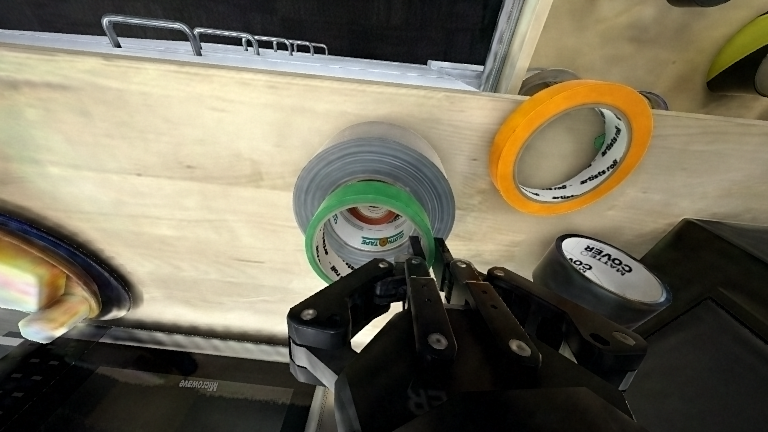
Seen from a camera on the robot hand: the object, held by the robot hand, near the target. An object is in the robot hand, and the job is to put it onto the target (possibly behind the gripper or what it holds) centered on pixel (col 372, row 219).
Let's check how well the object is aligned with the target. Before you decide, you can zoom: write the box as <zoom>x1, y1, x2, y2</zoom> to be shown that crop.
<zoom>220, 50, 540, 370</zoom>
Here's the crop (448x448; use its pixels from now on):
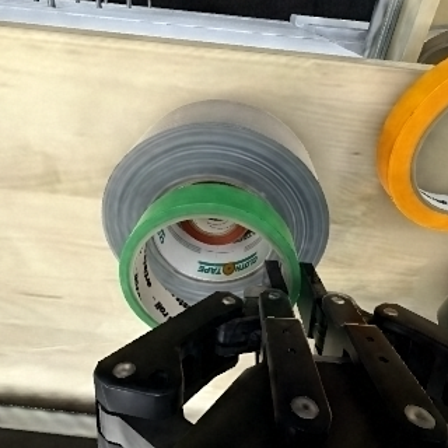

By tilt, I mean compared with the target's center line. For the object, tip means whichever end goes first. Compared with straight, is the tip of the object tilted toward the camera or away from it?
The tip is tilted 5.5° away from the camera.

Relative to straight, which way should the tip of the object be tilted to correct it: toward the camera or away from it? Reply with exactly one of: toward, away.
toward

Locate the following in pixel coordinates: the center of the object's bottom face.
[213, 257]

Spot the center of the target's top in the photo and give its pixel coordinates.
[213, 237]

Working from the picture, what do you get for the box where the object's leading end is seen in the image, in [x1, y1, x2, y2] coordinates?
[133, 182, 294, 316]

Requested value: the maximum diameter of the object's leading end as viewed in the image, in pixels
162

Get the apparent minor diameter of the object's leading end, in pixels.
132

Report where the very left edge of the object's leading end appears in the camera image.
[133, 243]

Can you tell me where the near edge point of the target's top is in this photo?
[234, 124]

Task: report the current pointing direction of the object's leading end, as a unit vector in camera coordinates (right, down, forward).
[0.04, -0.50, 0.87]

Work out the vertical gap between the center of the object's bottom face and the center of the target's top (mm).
19

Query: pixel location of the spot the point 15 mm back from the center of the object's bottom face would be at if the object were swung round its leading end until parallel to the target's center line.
[209, 275]

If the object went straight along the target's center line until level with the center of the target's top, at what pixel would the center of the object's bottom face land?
[216, 237]
